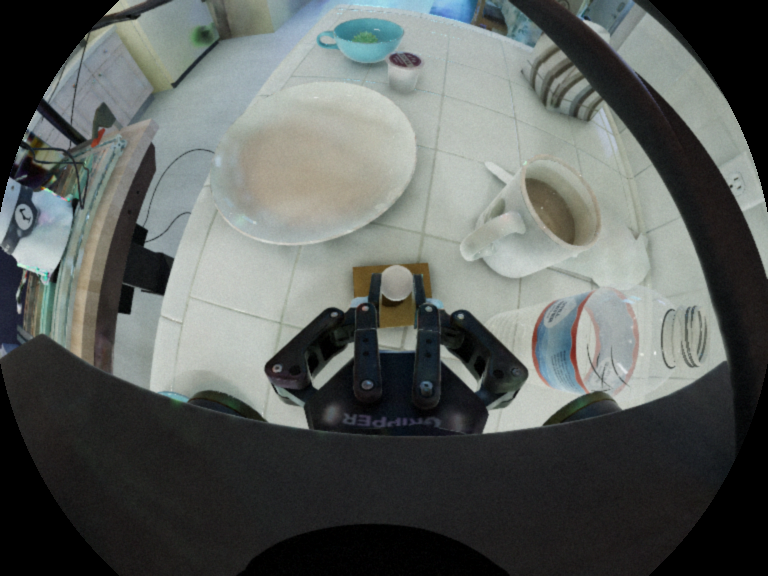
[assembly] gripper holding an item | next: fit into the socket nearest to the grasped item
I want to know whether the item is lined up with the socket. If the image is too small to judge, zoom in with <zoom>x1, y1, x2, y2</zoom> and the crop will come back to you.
<zoom>350, 240, 450, 340</zoom>
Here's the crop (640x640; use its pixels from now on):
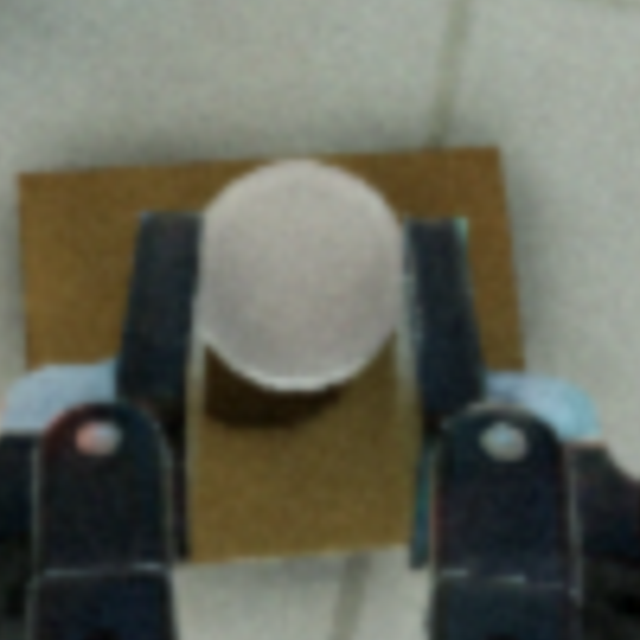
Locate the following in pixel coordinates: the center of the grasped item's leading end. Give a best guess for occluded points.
(296, 281)
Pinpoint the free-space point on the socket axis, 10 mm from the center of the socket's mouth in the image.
(265, 303)
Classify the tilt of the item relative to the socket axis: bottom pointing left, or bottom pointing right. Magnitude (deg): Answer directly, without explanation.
Right, 5°
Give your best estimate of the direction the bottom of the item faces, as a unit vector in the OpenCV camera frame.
[0.02, 0.08, 1.00]
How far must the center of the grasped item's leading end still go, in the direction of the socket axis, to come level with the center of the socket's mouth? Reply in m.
Unclear from nearly end-on: about 0.0160 to 0.0400 m. A side view would settle it.
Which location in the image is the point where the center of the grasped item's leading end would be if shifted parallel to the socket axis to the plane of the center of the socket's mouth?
(274, 321)
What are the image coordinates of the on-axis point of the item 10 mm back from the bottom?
(298, 272)
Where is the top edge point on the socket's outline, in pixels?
(257, 206)
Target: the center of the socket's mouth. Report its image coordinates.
(258, 317)
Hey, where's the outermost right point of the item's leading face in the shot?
(404, 281)
